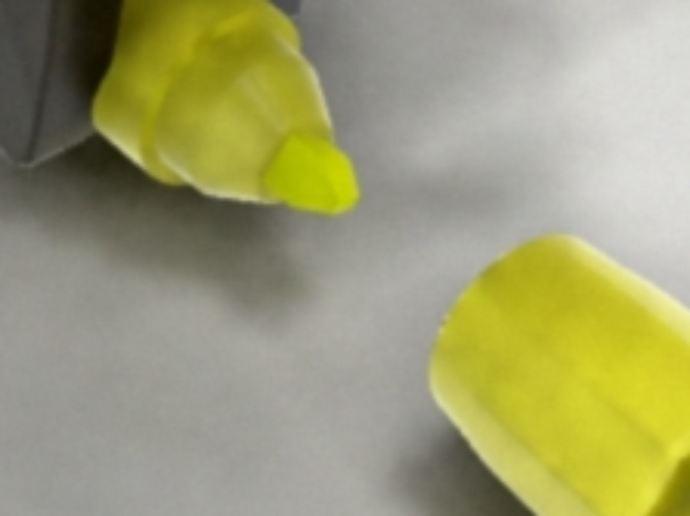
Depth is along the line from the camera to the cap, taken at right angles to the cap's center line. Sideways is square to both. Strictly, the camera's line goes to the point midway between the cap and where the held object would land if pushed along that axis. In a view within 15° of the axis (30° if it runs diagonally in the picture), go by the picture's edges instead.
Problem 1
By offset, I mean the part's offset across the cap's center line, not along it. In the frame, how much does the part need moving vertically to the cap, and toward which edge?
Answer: 1.6 mm, toward the top edge
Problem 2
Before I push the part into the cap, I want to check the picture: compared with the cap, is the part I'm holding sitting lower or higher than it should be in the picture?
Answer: lower
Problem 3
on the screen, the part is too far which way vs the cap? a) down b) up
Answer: a
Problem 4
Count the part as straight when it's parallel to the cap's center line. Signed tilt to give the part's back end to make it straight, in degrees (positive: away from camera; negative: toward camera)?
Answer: +1.7°
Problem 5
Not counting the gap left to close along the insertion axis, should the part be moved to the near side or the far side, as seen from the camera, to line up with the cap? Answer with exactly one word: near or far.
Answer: far
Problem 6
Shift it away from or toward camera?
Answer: Away
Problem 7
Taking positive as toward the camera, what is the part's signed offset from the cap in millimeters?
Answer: +1.1 mm
